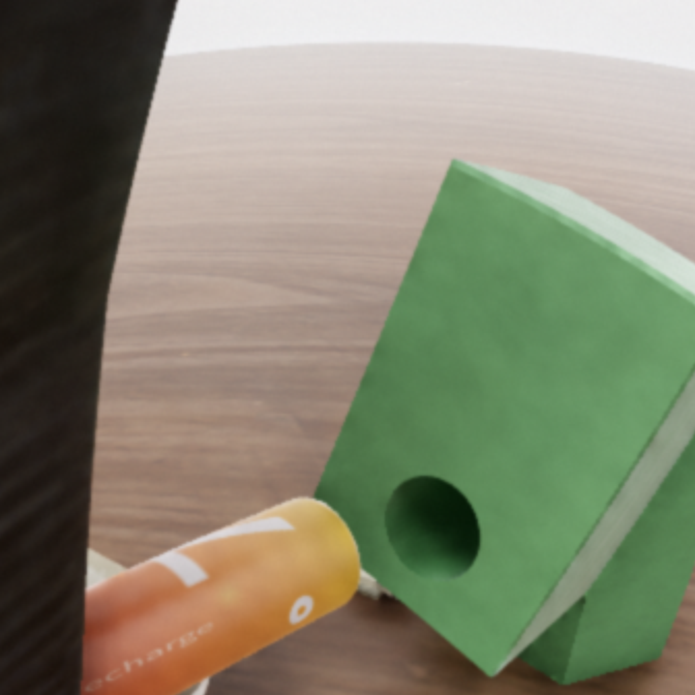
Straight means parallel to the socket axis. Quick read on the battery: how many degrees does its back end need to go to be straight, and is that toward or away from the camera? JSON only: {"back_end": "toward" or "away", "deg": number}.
{"back_end": "toward", "deg": 9.3}

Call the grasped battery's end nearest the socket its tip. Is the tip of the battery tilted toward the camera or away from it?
toward

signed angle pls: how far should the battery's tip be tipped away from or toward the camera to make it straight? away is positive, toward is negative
+9.3°

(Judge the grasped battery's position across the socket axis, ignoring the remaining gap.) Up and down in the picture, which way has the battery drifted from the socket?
Up

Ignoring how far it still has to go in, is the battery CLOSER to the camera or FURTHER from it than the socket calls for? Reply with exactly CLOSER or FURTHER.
FURTHER

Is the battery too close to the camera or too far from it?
Too far
